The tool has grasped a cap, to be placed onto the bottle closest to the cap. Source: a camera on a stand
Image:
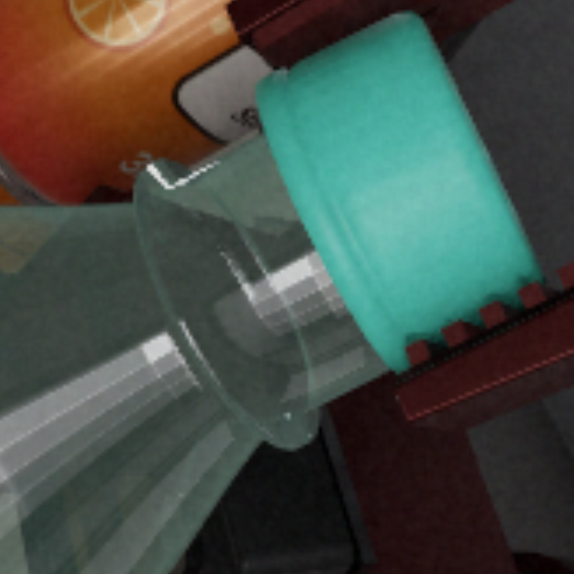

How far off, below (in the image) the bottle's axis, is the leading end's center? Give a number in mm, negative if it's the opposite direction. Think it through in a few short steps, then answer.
Leading end at [333, 228], bottle at [240, 299]
Gap along the axis ≈ 12.4 mm
Pushed straight on, it lands at [232, 283]
Its miss has a component of 17.5 px toward the top of the picture
Scale that way ≈ 9.53 px/mm
Offset = 17.5 / 9.53 = 1.8 mm
Answer: -1.8

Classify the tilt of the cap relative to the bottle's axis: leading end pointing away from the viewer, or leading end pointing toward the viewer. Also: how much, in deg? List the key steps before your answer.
If it were straight, the cap would be seen about 77° from end-on
It's seen about 82° from end-on
Its rear end leans 82 - 77 = 5° away from the viewer, so its leading end points toward the viewer
Answer: 5° toward

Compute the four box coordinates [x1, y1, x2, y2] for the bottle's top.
[146, 157, 322, 443]

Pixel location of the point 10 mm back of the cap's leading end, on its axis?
[420, 184]

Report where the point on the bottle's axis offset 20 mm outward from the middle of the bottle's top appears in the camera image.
[405, 210]

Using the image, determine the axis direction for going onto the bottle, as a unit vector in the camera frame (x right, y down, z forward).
[-0.86, 0.43, 0.29]

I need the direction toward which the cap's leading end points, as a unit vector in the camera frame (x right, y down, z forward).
[-0.89, 0.42, 0.20]

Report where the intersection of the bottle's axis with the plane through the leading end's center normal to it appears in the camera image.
[341, 244]
